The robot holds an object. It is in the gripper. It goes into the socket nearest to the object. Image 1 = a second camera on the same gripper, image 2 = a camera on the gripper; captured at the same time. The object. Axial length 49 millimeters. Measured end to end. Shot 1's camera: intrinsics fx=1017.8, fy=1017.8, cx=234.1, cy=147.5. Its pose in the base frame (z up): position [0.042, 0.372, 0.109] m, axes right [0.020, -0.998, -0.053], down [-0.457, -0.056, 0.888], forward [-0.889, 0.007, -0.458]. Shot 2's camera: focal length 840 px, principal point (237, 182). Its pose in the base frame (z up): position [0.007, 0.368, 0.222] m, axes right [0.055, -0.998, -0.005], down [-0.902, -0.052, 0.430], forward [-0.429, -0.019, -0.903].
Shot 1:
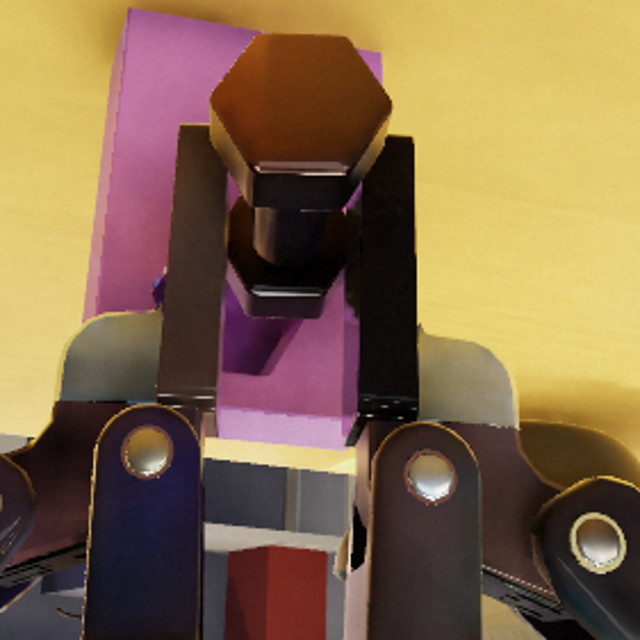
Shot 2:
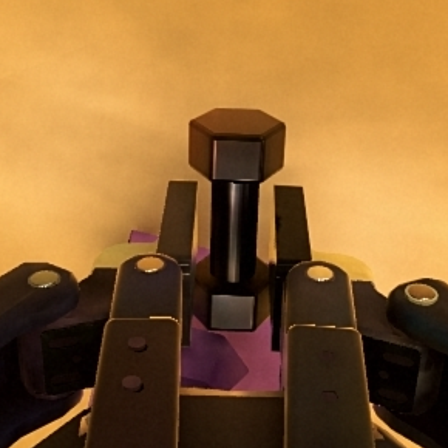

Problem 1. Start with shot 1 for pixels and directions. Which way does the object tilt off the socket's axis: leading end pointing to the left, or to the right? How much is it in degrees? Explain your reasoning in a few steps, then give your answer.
Leading end at (284, 264)
30 mm back along its center line: (293, 175)
If it were straight, that would be at (349, 188)
The difference has a component of 53.9 px to the left
At about 7.26 px/mm, that's 53.9 / 7.26 = 7.4 mm
Its tail end leans asin(7.4 / 30) = 14° that way, so its leading end points to the right
Final answer: right, 14 deg
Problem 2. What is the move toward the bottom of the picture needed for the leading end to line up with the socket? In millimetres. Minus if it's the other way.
1.8
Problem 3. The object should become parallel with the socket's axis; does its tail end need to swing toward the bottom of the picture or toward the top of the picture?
down
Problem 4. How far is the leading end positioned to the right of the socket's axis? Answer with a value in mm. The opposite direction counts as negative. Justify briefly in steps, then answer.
Leading end at (284, 264), socket at (231, 299)
Gap along the axis ≈ 13.8 mm
Pushed straight in, it lands at (260, 291)
Its miss has a component of 29.3 px to the right
Scale that way ≈ 5.77 px/mm
Offset = 29.3 / 5.77 = 5.1 mm
Final answer: 5.1
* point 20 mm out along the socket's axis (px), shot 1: (263, 259)
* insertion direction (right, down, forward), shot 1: [-0.25, 0.43, 0.87]
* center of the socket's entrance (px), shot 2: (195, 358)
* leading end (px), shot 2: (231, 313)
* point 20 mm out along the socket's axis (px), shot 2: (218, 292)
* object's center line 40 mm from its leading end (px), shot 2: (236, 159)
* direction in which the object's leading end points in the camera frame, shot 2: [-0.03, 0.92, 0.40]
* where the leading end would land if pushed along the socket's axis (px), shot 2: (215, 358)
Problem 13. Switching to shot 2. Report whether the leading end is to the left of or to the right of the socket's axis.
right
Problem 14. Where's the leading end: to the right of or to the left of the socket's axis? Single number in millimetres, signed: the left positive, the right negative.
-4.6
